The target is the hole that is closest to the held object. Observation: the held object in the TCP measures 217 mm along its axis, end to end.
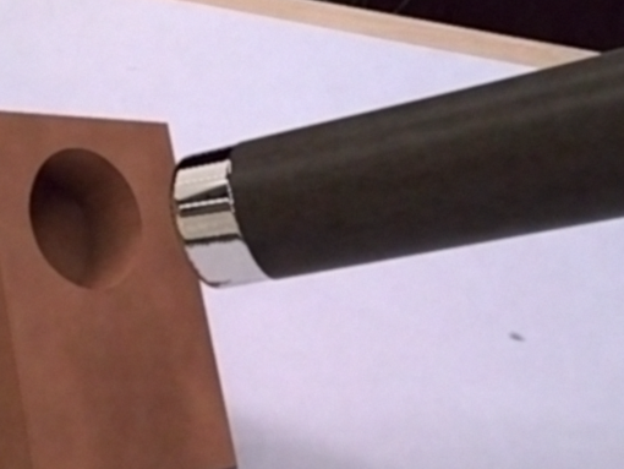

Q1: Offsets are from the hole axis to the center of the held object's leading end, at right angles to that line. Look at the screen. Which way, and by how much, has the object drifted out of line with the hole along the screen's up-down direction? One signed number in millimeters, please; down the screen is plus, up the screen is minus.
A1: +6.2 mm
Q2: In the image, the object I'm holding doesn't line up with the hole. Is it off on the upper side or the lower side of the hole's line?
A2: lower
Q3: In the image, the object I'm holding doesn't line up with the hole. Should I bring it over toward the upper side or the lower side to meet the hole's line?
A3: upper
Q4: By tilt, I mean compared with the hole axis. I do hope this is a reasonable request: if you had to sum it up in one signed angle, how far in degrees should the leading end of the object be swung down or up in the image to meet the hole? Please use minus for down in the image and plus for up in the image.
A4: -7°
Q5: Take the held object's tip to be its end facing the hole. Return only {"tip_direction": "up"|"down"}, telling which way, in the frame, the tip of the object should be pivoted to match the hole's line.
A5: {"tip_direction": "down"}
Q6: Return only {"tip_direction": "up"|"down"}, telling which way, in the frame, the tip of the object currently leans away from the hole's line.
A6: {"tip_direction": "up"}
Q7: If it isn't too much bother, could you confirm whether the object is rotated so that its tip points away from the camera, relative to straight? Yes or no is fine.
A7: No
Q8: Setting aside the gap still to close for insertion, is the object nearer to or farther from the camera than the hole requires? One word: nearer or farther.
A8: farther
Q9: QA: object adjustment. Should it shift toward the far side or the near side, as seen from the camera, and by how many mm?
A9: Near side, 2.2 mm
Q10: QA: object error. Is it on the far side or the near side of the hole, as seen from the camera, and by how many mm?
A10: Far side, 2.2 mm
